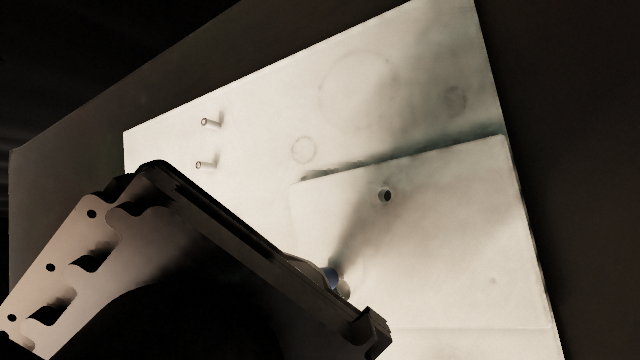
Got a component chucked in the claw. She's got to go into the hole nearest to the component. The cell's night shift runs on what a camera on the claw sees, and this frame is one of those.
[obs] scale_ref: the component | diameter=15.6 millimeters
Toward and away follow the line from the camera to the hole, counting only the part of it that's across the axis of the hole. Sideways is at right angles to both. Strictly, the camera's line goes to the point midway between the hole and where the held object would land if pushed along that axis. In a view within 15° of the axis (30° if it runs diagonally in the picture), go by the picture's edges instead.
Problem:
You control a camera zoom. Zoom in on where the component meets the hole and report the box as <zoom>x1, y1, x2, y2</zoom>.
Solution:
<zoom>270, 230, 370, 330</zoom>
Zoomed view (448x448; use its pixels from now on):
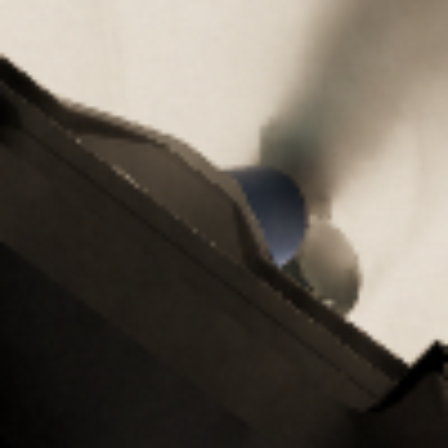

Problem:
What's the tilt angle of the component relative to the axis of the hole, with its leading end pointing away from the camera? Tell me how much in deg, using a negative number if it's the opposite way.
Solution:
7

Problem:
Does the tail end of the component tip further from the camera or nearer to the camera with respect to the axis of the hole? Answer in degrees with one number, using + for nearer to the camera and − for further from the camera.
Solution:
7

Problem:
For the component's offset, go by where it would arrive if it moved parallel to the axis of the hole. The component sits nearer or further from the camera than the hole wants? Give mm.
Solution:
Further, 2 mm.

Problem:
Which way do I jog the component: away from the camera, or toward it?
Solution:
toward

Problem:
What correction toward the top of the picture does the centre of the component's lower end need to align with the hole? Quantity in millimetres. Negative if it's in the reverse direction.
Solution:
-10

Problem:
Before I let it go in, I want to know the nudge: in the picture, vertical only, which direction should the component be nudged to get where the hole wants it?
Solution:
Down

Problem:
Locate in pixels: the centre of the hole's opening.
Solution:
(309, 272)

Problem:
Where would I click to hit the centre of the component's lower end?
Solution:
(262, 217)

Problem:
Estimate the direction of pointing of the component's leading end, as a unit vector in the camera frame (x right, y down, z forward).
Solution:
[0.41, 0.22, 0.89]

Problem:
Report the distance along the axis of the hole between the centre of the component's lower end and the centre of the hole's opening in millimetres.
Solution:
2 mm

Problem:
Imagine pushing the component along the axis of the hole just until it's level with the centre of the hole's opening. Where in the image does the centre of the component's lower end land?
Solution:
(269, 213)
